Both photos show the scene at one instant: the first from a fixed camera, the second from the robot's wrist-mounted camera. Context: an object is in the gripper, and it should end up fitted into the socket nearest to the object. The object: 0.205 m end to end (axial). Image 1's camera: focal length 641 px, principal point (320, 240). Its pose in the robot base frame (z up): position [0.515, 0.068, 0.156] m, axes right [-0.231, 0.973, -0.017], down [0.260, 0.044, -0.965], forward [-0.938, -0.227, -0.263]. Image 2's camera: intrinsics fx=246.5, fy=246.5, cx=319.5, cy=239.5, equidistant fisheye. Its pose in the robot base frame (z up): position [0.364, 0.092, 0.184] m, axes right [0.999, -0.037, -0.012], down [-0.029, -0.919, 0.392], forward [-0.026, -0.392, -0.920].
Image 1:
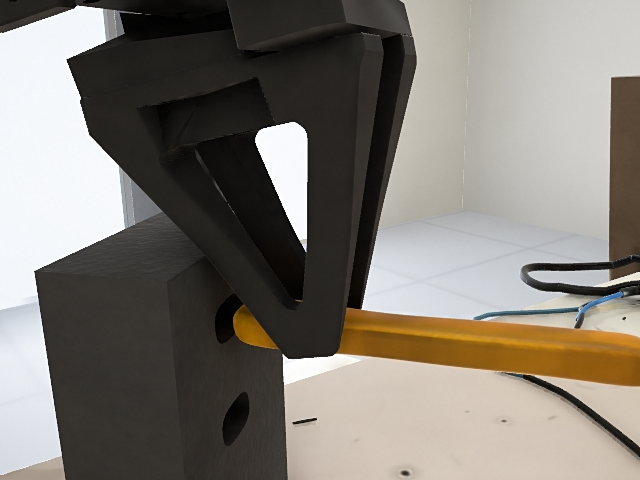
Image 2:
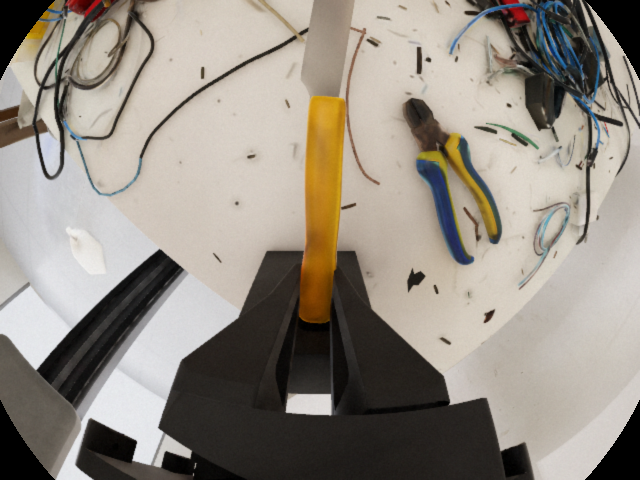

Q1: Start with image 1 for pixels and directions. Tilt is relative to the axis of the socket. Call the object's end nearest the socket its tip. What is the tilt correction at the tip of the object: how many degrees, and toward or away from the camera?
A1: 3° toward the camera
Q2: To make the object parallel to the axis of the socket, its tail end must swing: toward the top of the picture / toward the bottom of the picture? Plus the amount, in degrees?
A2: 1 degree up
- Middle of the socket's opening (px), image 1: (230, 317)
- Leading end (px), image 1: (239, 317)
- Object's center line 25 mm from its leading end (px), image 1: (324, 327)
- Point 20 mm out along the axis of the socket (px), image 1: (298, 323)
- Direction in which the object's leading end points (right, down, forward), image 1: [-0.95, -0.07, 0.32]
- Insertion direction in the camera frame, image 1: [-0.96, -0.05, 0.26]
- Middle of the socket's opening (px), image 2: (316, 323)
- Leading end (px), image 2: (315, 319)
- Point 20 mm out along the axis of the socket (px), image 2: (315, 292)
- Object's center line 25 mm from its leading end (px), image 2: (317, 279)
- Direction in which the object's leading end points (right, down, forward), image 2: [-0.06, 0.92, 0.40]
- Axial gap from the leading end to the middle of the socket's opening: 3 mm
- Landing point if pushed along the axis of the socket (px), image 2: (315, 323)
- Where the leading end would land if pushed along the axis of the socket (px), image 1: (230, 317)
